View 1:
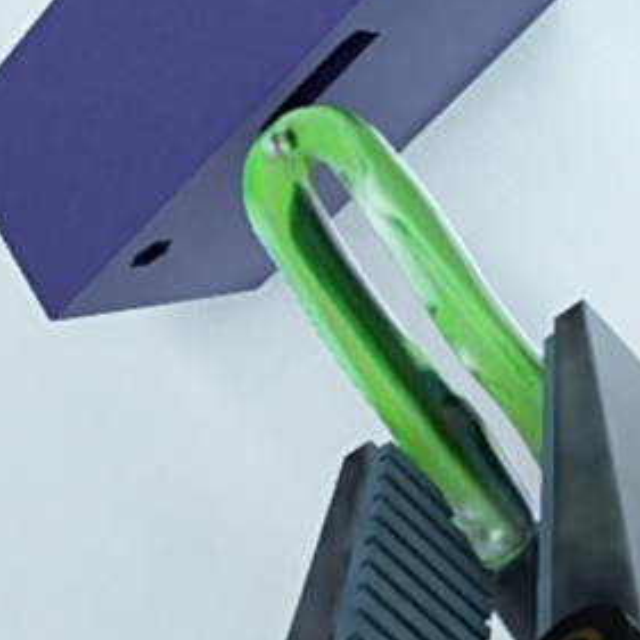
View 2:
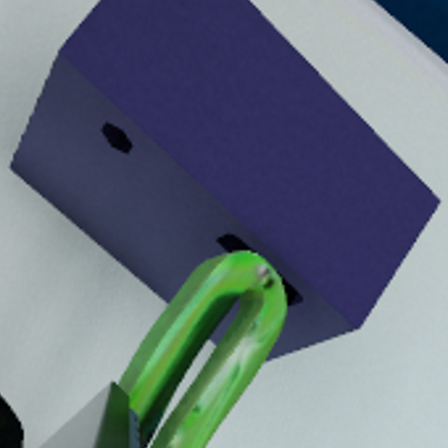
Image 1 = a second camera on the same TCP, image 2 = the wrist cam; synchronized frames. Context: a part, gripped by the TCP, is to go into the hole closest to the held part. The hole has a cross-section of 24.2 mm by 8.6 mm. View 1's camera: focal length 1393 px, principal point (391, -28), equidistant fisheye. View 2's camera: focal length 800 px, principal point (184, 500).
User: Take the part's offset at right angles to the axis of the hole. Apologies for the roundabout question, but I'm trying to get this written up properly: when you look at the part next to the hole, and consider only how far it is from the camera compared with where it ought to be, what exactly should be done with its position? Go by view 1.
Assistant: Move it farther from the camera

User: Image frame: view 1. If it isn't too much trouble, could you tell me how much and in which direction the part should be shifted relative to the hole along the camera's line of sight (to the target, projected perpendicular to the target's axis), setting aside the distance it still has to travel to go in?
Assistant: 10 mm away from the camera

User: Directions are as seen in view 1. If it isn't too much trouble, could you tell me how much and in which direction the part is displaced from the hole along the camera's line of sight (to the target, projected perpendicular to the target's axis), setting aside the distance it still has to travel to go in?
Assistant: 10 mm toward the camera

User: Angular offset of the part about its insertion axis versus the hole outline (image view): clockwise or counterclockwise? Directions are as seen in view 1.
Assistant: clockwise

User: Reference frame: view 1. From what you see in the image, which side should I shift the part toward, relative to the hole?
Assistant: The right

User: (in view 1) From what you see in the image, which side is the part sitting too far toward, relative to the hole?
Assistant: The left

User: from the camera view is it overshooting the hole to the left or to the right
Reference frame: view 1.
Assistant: to the left

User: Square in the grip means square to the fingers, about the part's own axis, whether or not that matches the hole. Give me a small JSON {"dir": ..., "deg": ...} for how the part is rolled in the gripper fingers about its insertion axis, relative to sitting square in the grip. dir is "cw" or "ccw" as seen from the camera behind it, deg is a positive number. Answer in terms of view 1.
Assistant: {"dir": "cw", "deg": 8}

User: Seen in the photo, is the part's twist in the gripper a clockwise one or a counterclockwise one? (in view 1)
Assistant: It's a clockwise twist.

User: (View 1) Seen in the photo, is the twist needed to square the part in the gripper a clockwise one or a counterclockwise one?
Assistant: It's a counterclockwise twist.

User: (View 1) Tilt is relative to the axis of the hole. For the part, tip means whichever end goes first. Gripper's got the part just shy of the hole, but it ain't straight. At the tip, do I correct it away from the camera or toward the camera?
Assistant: Toward

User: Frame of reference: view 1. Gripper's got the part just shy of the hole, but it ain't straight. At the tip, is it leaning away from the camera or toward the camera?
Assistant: Away

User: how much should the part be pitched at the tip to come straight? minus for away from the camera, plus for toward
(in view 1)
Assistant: +3°
